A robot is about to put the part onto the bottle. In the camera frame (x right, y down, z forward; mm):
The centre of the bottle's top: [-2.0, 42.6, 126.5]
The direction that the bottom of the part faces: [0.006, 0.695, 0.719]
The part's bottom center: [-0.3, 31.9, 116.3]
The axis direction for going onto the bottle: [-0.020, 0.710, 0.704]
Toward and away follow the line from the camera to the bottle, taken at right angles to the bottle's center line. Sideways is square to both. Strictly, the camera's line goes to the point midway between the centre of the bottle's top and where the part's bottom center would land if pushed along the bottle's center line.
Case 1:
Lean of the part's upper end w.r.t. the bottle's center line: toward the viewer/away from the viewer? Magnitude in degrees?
toward, 1°

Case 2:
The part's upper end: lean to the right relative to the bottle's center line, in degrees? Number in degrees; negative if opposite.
-1

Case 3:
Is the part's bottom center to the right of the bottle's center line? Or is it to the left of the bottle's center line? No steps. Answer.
right
